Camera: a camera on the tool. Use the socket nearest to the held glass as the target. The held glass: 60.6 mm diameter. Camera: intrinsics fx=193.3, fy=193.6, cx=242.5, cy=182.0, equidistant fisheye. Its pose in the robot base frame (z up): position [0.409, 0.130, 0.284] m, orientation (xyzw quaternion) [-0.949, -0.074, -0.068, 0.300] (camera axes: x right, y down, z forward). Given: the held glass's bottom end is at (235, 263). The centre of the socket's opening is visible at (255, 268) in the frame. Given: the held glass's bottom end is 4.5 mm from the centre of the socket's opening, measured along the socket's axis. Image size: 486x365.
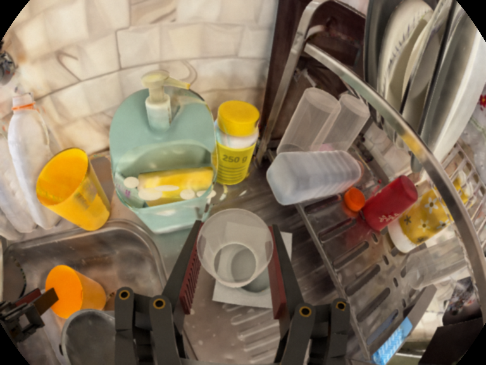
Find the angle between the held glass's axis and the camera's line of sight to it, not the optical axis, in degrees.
6
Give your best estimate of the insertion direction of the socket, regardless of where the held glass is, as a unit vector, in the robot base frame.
[0.00, 0.00, -1.00]
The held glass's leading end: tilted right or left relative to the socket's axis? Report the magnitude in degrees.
8° right
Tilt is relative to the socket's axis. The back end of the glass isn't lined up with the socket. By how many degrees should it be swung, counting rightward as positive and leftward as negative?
+8°
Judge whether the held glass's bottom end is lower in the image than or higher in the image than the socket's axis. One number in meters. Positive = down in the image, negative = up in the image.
-0.0040
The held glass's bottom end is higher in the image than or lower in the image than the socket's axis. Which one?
Higher
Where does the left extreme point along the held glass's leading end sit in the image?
(211, 262)
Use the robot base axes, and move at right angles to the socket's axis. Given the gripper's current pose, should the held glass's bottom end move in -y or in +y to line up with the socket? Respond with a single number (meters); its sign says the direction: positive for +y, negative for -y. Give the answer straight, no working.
-0.0011
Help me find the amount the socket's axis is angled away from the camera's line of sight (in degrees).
17
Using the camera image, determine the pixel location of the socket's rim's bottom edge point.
(256, 292)
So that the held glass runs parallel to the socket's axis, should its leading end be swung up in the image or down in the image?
Down
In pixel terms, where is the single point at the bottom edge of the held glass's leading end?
(234, 287)
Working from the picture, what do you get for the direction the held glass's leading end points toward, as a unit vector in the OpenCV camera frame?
[-0.04, 0.50, 0.87]
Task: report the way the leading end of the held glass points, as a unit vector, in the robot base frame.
[0.13, 0.09, -0.99]
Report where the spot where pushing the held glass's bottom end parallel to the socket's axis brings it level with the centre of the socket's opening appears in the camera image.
(234, 264)
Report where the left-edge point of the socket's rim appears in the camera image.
(230, 267)
